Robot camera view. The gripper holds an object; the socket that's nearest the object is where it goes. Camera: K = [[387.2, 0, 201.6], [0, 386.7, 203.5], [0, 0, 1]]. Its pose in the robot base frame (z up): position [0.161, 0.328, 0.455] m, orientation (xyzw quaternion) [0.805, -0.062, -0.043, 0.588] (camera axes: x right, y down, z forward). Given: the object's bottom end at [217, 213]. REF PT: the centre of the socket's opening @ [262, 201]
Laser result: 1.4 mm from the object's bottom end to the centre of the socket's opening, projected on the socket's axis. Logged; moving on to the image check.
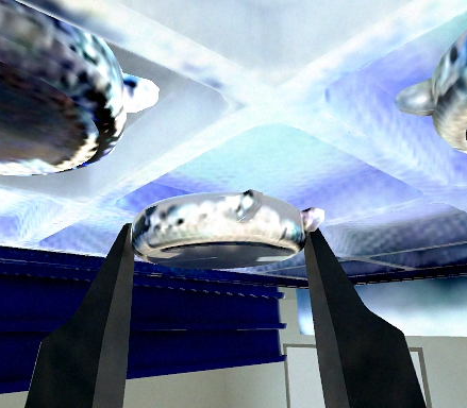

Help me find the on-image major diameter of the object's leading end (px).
157
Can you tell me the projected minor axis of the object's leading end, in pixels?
45
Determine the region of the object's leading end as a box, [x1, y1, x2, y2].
[138, 186, 295, 231]
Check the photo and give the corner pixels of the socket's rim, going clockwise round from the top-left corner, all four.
[103, 206], [273, 118], [433, 196], [258, 237]
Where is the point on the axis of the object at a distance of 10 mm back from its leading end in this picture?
[218, 249]
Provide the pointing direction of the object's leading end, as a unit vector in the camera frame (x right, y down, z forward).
[-0.02, -0.95, 0.31]
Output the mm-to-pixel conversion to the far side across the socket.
1.2
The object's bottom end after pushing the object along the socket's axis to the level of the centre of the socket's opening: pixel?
[217, 208]
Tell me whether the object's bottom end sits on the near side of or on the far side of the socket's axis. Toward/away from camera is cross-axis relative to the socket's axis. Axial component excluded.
Far side
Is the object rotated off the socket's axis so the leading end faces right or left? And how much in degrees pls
1 degree left
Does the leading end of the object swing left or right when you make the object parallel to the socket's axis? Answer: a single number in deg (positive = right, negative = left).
1
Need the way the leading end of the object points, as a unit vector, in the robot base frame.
[-0.02, 0.00, -1.00]
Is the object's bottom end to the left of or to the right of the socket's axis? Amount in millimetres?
12.1 mm left
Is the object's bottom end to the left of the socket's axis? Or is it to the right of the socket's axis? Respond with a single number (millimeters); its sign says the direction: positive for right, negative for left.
-12.1
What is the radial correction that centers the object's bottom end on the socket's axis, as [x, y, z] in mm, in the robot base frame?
[12.3, 3.5, 0.0]
